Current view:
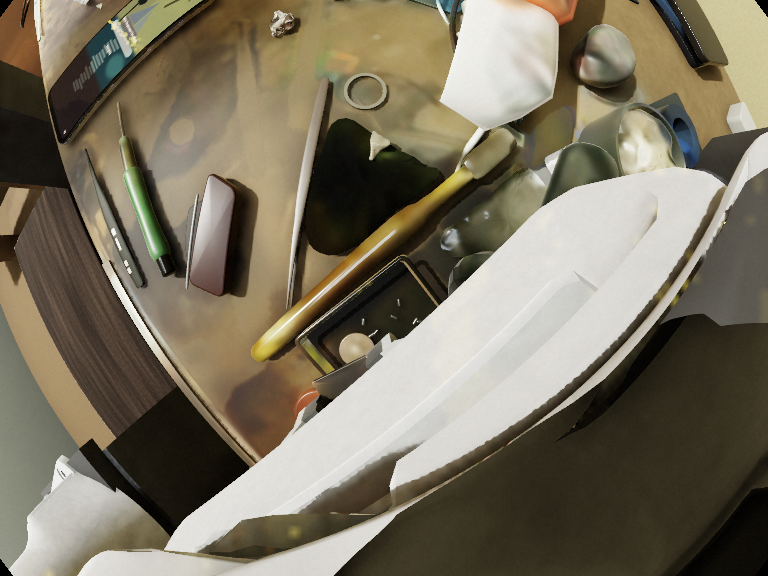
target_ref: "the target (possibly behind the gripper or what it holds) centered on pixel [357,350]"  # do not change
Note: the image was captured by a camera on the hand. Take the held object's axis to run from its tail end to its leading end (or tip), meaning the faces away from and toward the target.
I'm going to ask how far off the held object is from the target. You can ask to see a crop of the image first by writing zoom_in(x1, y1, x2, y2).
zoom_in(270, 300, 400, 430)
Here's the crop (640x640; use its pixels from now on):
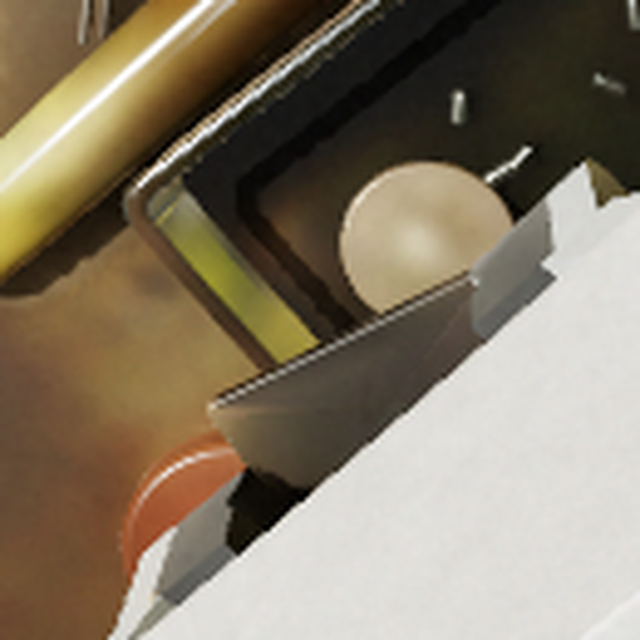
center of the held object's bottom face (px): [389, 392]
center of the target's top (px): [429, 248]
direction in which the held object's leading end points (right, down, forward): [-0.07, -0.16, 0.99]
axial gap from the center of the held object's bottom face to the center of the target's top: 33 mm
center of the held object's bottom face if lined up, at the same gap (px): [419, 367]
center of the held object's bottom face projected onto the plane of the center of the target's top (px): [404, 269]
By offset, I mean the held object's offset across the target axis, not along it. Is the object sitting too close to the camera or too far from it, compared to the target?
Too far
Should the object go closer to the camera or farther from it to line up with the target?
Closer
